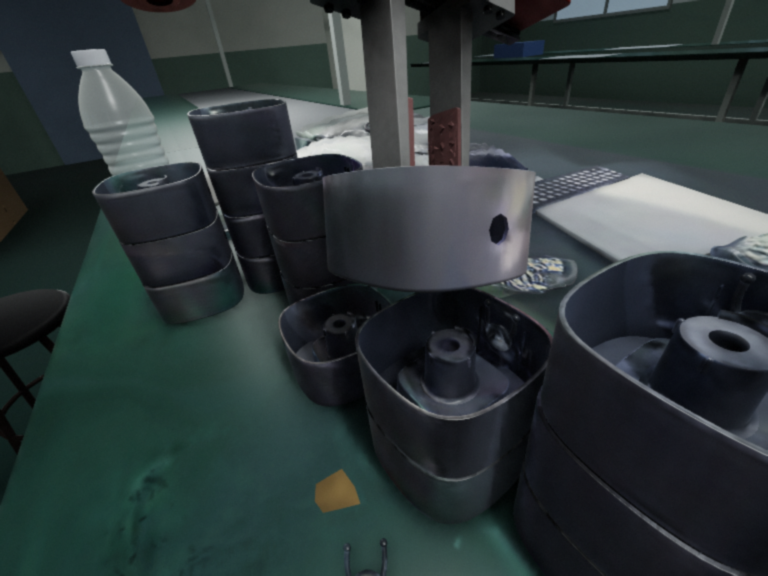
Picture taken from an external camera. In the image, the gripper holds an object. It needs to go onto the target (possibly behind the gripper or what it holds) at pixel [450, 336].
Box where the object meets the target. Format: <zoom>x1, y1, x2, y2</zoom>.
<zoom>150, 140, 530, 520</zoom>
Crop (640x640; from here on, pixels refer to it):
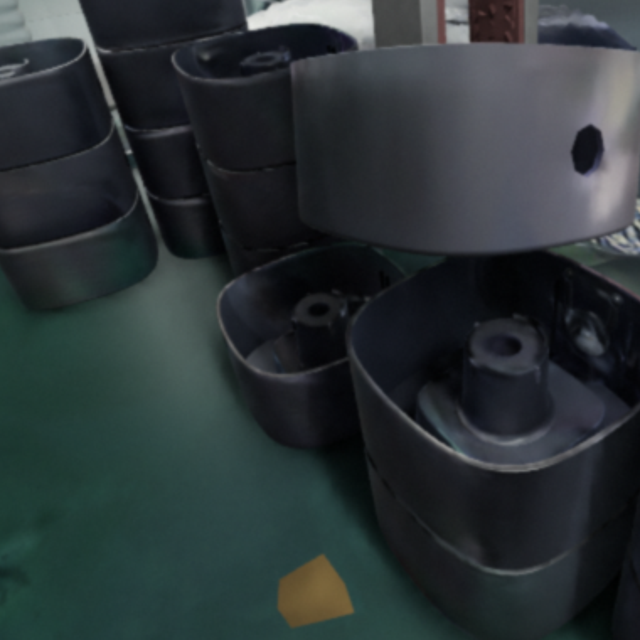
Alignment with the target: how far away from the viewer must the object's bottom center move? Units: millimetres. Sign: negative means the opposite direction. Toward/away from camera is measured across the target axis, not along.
-14.5
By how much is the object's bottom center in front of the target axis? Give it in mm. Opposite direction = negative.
-14.5
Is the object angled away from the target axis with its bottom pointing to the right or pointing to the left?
left
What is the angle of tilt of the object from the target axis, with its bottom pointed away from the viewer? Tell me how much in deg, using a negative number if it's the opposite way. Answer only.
-20.8
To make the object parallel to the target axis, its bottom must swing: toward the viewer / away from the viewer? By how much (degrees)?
away, 20.8 deg
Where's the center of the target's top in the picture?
[506, 331]
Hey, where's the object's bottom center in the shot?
[460, 219]
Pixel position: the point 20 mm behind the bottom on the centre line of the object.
[461, 147]
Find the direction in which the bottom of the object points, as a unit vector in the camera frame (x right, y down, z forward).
[0.01, 0.97, 0.23]
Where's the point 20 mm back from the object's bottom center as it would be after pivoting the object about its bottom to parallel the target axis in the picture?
[458, 154]
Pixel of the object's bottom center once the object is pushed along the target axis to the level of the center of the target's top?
[462, 299]
